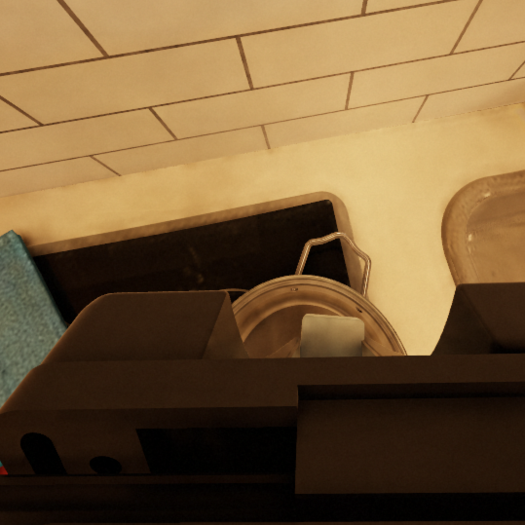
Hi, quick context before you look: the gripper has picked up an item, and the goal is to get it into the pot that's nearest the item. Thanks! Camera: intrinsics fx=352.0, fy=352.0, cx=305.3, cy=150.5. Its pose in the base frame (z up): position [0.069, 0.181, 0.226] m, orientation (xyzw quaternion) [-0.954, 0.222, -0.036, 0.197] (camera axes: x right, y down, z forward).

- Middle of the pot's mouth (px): (302, 400)
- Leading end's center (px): (330, 345)
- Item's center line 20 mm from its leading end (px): (332, 352)
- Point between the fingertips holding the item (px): (327, 345)
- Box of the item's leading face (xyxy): [300, 313, 359, 380]
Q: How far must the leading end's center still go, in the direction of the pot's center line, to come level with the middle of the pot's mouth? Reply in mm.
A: Can't tell exactly from nearly end-on: about 0 to 13 mm. A side view would help.
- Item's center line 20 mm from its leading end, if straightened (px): (333, 351)
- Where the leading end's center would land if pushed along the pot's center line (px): (330, 343)
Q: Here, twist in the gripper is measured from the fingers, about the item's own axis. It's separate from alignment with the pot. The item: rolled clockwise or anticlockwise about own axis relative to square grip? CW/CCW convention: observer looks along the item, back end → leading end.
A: Clockwise
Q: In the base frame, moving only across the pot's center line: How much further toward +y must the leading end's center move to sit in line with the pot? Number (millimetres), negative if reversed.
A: -13.8
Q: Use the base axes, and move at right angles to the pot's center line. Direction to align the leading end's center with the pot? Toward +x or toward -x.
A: -x
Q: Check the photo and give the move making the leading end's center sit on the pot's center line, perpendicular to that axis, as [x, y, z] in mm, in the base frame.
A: [-20.5, -13.8, 0.0]
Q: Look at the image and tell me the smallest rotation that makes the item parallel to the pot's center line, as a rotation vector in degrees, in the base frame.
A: [0, 1, 0]
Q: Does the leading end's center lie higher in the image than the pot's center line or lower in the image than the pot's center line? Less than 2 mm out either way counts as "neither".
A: Higher
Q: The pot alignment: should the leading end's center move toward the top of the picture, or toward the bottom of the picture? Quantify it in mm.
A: Down, 21.4 mm
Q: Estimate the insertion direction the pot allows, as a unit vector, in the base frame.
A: [0.00, 0.00, -1.00]
